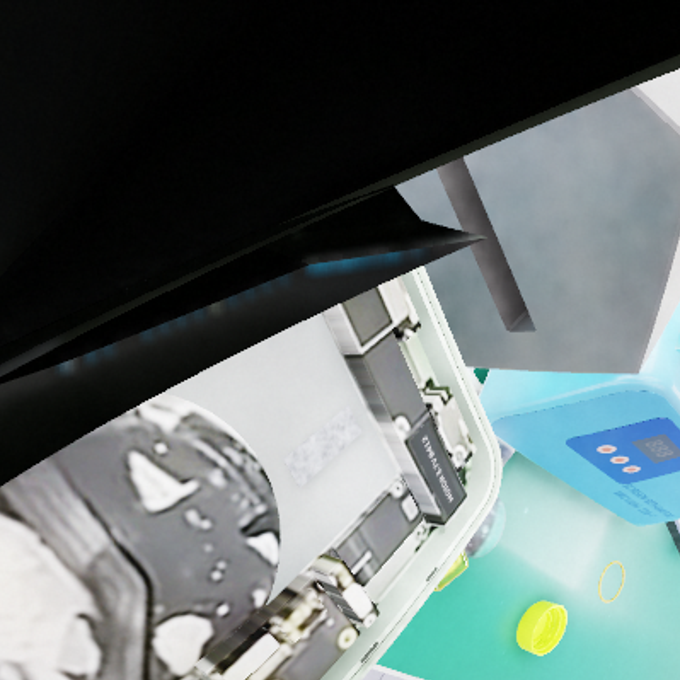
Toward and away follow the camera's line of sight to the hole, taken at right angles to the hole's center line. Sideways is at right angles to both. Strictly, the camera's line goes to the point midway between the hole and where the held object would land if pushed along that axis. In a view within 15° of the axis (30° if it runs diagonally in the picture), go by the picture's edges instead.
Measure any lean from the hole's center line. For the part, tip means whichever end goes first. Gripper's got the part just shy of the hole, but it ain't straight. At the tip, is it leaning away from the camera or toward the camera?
Away
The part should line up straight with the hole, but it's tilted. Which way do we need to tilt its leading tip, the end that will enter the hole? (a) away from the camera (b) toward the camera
b
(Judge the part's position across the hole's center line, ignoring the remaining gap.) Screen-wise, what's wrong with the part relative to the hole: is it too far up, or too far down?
It's too far down on the screen.
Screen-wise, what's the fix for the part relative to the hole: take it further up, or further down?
Take it further up on the screen.
